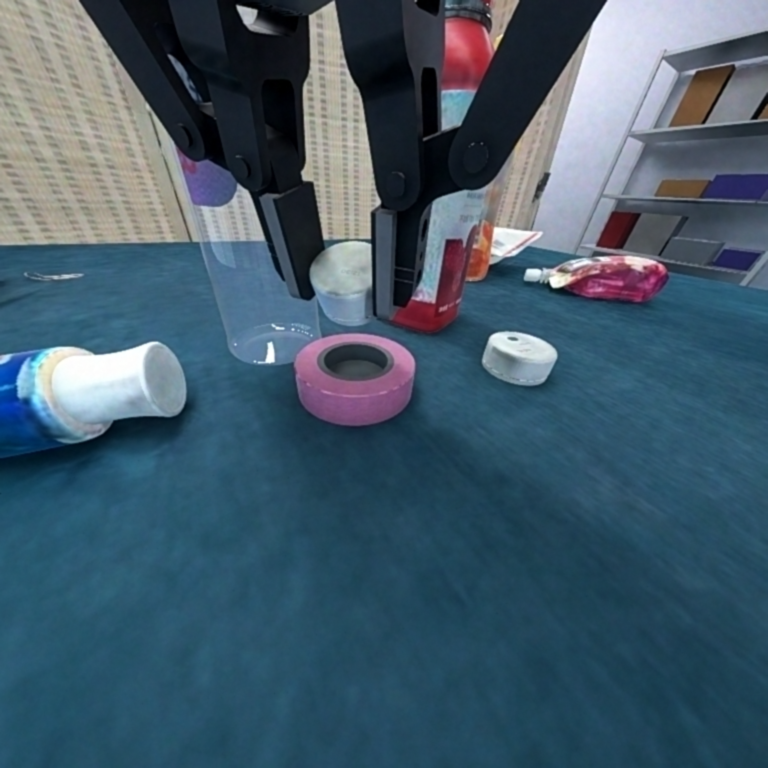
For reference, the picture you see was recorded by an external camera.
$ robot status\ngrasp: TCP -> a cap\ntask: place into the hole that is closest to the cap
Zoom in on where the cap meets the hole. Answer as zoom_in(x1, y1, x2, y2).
zoom_in(280, 230, 460, 410)
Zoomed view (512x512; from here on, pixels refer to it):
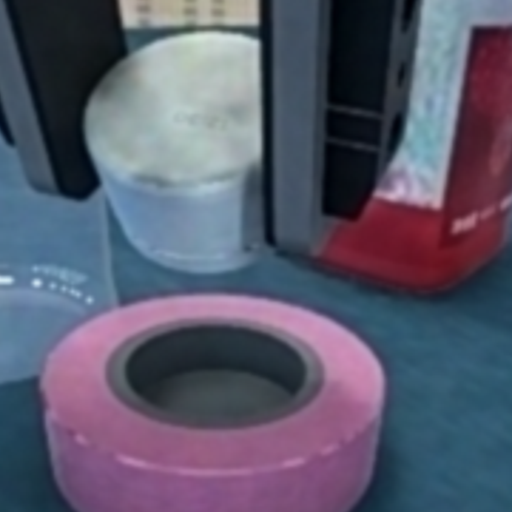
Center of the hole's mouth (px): (216, 366)
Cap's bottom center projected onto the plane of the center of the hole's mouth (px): (216, 365)
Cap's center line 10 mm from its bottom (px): (204, 145)
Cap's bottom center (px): (216, 195)
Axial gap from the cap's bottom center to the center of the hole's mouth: 31 mm
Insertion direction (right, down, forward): [-0.06, 0.81, 0.59]
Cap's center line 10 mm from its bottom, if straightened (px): (216, 129)
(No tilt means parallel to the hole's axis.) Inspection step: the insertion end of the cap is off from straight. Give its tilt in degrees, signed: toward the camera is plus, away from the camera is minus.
-27.6°
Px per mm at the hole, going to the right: 5.5
